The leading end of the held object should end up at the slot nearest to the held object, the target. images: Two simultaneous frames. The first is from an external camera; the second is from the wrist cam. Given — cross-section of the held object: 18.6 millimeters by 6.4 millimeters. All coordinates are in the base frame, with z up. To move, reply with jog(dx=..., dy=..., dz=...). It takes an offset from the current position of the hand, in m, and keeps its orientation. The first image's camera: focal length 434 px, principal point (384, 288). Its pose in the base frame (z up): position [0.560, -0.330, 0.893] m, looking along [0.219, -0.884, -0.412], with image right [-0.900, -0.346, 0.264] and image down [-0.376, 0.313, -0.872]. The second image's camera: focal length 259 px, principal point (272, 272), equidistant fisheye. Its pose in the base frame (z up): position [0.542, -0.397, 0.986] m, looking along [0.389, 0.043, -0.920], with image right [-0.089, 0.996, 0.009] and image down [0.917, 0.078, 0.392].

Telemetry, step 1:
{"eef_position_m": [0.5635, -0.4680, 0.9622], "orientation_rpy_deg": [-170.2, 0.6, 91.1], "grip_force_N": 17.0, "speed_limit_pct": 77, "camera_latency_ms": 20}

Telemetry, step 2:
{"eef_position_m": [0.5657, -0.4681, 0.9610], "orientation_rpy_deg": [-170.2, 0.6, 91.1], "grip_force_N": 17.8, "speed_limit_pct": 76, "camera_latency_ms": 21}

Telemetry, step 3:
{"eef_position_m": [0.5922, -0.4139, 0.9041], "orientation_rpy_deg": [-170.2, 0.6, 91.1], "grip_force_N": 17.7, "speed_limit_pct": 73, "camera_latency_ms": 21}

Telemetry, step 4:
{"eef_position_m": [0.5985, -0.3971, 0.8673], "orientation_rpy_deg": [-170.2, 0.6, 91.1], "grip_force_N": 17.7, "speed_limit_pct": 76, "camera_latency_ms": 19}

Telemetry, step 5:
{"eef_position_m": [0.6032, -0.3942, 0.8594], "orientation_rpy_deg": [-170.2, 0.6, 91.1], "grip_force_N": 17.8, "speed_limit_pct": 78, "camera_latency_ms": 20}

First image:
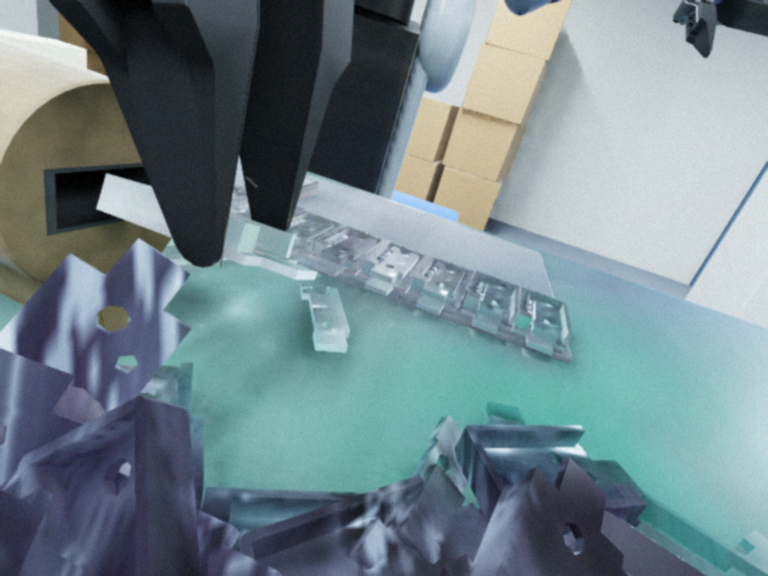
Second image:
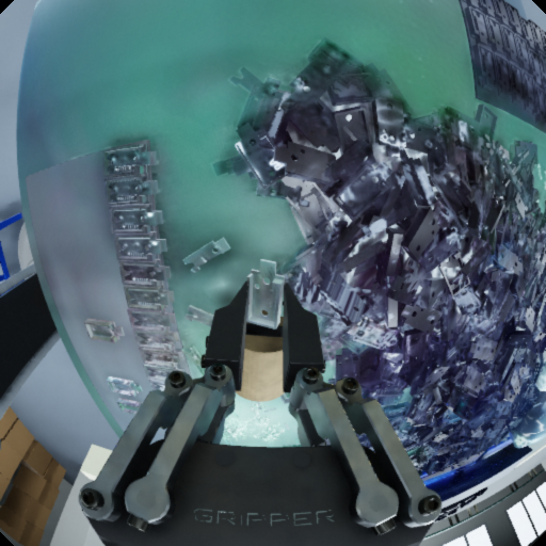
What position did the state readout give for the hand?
[0.6032, -0.3942, 0.8594]

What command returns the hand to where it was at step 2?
jog(dx=-0.0375, dy=-0.0739, dz=0.1016)

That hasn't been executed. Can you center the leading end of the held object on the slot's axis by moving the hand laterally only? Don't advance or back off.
jog(dx=0.0000, dy=0.0005, dz=-0.0009)
